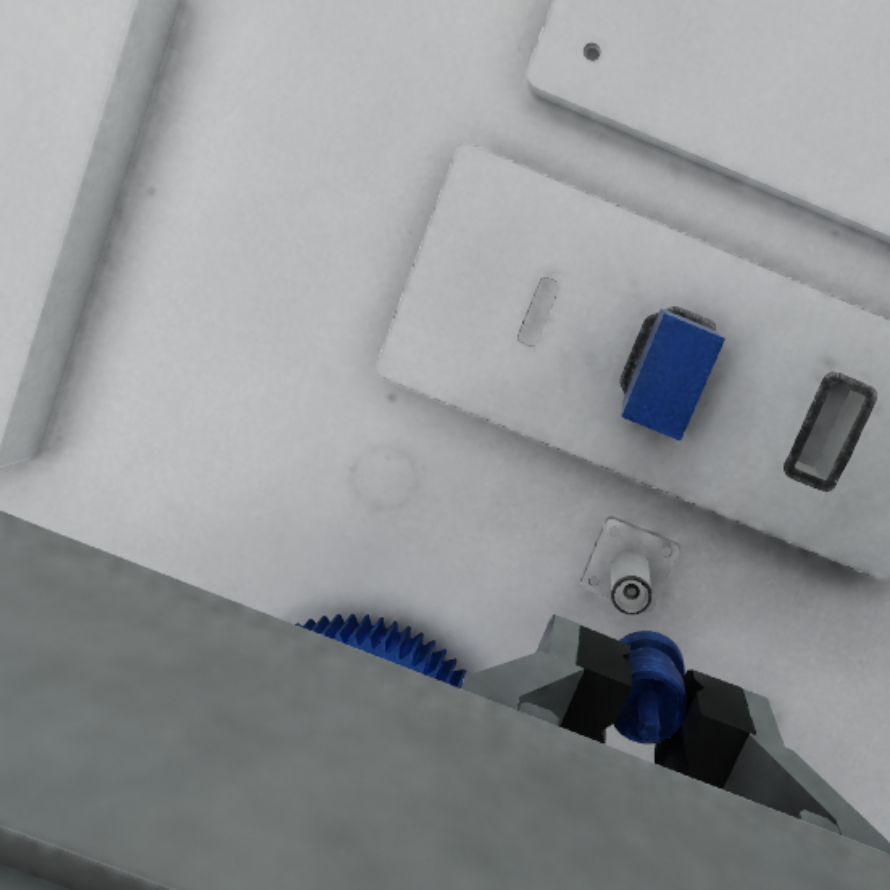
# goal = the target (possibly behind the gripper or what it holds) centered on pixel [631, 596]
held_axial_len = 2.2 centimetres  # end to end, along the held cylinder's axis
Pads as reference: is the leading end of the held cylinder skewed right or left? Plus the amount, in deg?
0°
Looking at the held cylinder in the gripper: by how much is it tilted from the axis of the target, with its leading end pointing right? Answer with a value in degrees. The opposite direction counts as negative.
0
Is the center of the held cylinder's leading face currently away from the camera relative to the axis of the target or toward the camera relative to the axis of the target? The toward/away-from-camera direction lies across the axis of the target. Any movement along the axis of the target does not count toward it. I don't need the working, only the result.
away
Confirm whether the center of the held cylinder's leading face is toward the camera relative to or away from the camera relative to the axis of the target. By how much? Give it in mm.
7.7 mm away
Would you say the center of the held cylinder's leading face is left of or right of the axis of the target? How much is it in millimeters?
1.9 mm right
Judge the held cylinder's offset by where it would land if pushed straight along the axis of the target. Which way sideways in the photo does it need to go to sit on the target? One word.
left
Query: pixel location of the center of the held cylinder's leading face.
(645, 664)
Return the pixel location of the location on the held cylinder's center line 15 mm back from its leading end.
(648, 709)
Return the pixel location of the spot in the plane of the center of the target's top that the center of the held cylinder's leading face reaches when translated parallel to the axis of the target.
(642, 631)
